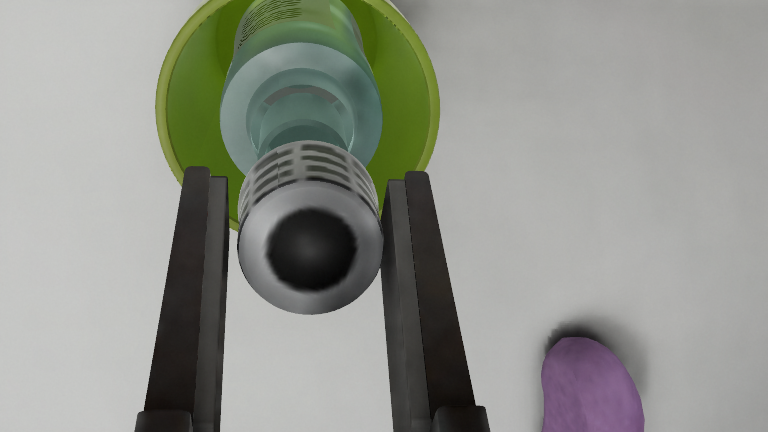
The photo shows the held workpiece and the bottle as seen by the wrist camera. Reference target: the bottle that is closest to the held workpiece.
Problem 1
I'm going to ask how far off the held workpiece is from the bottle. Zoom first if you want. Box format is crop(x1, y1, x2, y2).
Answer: crop(200, 90, 460, 350)
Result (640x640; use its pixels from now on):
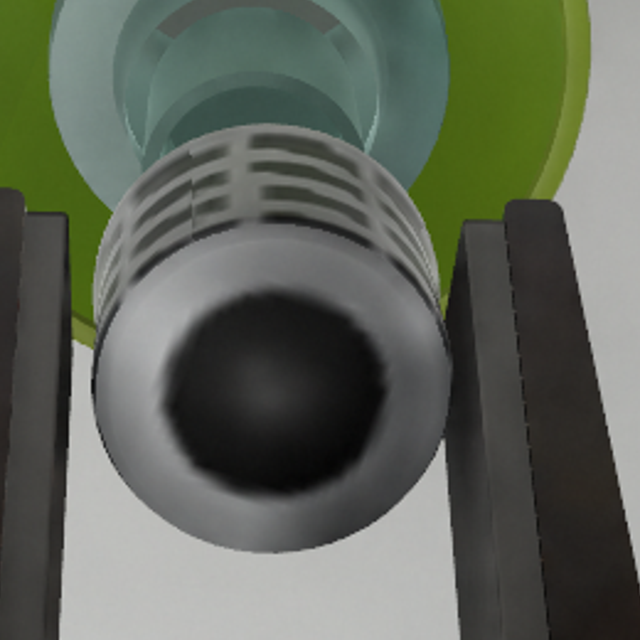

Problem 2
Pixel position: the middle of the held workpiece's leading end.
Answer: [267, 290]

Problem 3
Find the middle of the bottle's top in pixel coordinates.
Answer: [255, 180]

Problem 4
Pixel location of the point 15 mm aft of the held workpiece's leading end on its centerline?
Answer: [272, 354]

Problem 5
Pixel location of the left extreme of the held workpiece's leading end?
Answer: [94, 301]

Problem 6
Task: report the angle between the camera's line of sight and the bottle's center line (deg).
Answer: 20

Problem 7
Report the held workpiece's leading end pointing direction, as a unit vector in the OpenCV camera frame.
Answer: [-0.10, -0.32, 0.94]

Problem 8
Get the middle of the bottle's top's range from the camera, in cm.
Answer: 19.4 cm

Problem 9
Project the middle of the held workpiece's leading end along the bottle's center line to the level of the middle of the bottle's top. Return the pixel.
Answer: [261, 200]

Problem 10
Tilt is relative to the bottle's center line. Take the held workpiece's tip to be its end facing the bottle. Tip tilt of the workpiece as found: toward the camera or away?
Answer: As found, the tip is tilted 4° away from the camera.

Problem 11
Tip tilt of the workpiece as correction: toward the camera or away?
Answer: As correction, the tip should be tilted 4° toward the camera.

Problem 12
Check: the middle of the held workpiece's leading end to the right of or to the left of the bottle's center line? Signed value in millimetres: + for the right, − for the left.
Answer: 0.4

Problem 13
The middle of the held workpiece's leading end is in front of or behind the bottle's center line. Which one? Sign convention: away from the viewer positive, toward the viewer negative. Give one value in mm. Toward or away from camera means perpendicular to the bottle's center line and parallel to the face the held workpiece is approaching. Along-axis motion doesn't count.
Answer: 2.0

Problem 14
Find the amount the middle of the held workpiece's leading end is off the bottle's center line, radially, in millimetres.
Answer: 2.0
